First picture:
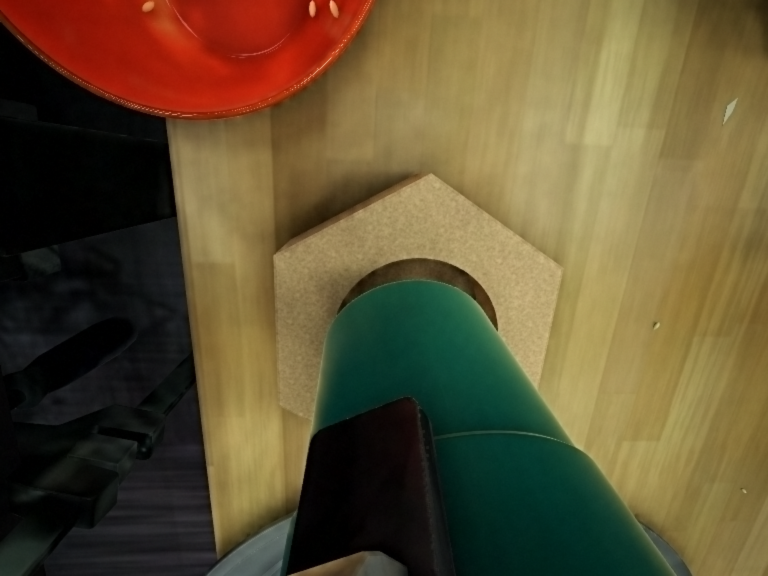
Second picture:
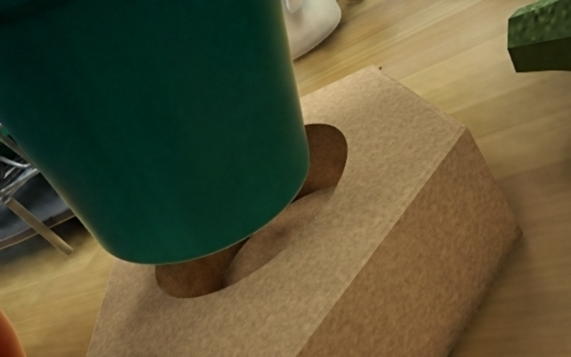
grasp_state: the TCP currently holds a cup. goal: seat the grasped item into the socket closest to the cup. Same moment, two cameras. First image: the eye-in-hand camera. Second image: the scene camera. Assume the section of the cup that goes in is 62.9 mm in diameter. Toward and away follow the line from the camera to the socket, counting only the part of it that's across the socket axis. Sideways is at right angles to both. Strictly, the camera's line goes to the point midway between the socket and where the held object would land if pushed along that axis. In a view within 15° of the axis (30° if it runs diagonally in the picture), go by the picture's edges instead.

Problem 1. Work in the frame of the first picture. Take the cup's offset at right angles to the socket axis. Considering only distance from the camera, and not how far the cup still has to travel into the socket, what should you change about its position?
Move it farther from the camera

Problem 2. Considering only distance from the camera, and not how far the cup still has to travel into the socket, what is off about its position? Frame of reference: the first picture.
It is too close to the camera

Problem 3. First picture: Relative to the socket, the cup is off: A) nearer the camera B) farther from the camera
A

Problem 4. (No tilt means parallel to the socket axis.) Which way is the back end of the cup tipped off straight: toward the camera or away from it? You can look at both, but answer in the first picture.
The back end is tipped away from the camera.

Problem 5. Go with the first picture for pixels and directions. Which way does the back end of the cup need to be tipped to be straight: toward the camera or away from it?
The back end needs to be tipped toward the camera.

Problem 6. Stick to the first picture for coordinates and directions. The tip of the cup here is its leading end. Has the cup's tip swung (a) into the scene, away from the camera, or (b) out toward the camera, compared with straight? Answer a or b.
b

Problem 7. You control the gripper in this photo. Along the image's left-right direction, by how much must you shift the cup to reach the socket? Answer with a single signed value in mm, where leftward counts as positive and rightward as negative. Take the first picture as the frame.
-4 mm
